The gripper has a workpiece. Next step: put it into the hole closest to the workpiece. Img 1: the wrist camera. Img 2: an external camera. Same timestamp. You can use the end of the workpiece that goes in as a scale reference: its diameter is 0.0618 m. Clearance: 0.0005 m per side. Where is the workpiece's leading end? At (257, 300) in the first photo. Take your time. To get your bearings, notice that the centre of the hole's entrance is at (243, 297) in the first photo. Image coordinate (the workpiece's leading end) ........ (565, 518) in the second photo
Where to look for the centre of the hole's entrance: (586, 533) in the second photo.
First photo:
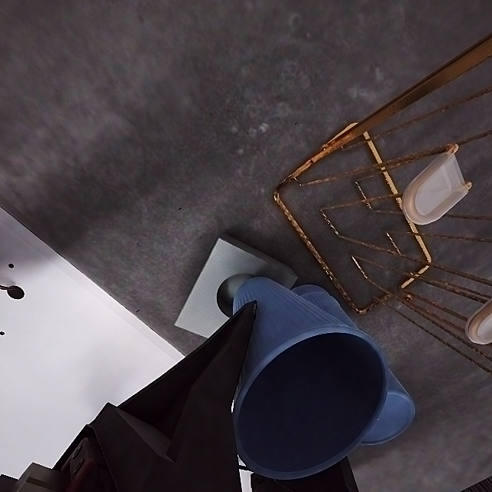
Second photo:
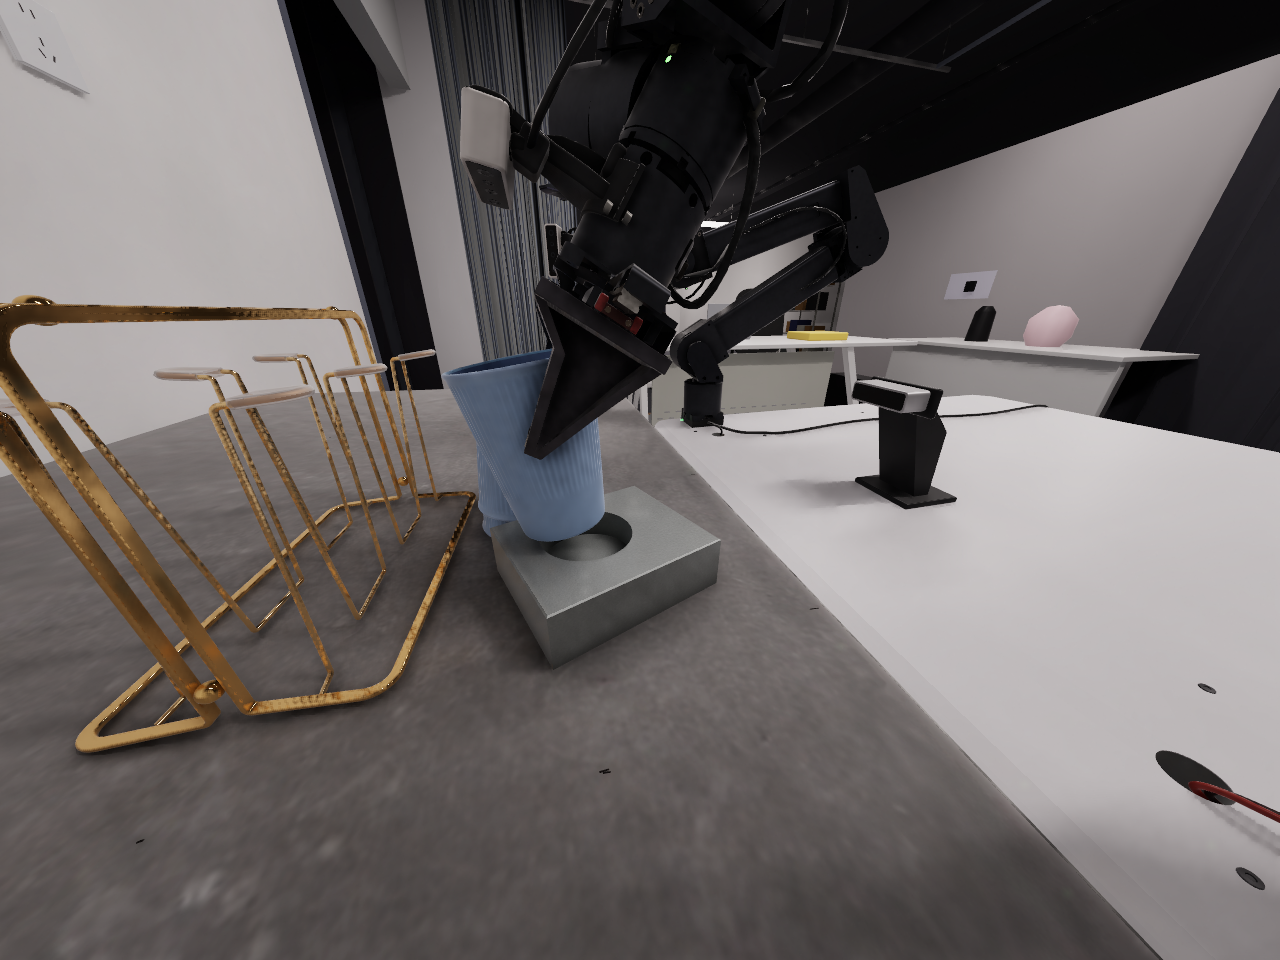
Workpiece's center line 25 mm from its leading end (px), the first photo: (264, 312)
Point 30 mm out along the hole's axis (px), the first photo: (244, 314)
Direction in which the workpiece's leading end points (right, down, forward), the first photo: [-0.20, -0.15, 0.97]
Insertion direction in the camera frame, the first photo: [-0.06, -0.23, 0.97]
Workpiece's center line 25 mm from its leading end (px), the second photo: (555, 486)
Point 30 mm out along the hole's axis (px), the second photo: (583, 493)
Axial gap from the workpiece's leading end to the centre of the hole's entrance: 7.9 mm
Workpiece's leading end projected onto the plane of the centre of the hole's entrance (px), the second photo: (566, 528)
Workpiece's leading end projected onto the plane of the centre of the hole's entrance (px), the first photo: (256, 296)
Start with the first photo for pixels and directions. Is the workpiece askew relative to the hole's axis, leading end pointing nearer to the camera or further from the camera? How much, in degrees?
3.5 degrees further
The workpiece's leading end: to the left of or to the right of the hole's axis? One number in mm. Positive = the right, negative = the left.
16.2
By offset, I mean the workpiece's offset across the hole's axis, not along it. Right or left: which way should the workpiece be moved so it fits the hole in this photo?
left
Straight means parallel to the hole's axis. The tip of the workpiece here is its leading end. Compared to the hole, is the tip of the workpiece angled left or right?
Left.
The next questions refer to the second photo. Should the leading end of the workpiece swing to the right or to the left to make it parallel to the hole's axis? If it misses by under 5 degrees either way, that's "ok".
Left
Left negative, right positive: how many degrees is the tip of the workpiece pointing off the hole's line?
9.6°
